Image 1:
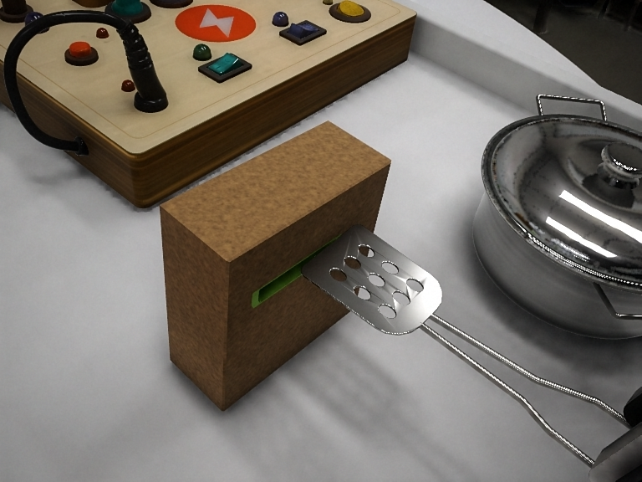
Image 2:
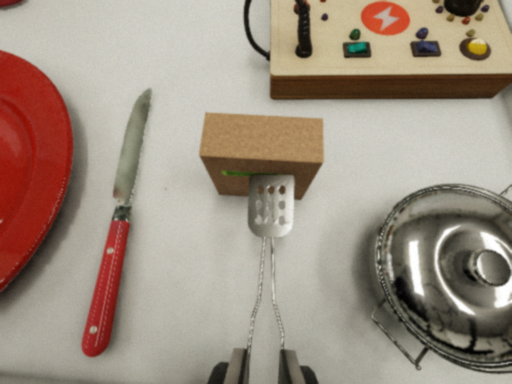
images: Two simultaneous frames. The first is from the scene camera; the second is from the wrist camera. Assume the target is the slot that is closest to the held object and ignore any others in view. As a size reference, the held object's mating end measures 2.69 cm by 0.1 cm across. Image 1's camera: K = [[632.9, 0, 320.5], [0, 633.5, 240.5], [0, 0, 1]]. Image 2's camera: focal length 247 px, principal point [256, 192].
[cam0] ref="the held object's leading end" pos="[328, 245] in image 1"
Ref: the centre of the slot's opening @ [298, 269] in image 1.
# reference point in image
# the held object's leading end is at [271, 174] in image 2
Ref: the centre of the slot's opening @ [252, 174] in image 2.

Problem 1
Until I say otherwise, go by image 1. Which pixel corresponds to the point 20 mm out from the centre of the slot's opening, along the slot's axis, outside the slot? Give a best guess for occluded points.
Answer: [350, 310]
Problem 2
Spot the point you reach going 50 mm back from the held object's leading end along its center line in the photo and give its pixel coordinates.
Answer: [467, 346]
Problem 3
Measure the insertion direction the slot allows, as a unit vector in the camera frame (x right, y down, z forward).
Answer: [-0.73, -0.54, 0.43]
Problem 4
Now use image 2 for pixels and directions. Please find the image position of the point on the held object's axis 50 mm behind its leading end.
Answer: [268, 262]
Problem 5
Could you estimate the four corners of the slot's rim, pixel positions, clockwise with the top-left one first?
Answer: [225, 171], [279, 174], [278, 177], [226, 174]
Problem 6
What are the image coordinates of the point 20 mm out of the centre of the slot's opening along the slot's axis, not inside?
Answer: [249, 206]
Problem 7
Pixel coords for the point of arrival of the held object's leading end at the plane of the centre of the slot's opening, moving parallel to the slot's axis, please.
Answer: [271, 174]
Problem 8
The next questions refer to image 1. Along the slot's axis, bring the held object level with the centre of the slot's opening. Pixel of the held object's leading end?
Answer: [327, 244]
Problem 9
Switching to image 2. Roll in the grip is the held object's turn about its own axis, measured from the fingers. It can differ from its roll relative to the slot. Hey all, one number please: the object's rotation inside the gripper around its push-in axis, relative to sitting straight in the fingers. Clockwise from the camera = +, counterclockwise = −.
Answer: -6°
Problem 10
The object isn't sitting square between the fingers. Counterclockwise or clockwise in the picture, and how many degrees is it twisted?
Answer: Counterclockwise, 6°
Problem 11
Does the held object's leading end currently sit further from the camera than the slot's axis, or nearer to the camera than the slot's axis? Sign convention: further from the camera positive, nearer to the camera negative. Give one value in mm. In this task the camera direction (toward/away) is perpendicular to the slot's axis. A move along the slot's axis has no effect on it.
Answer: -3
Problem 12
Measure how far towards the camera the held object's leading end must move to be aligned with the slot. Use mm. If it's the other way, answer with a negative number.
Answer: -3
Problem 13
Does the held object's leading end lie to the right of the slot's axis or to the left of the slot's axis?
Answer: right
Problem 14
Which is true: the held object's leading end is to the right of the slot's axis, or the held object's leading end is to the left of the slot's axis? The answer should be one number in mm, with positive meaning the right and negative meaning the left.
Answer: 12
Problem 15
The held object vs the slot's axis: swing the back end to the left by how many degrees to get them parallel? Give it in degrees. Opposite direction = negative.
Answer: 0
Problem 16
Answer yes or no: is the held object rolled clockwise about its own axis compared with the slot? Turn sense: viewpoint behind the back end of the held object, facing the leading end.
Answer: no
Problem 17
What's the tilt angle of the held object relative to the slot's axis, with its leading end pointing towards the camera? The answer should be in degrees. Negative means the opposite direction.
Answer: -1
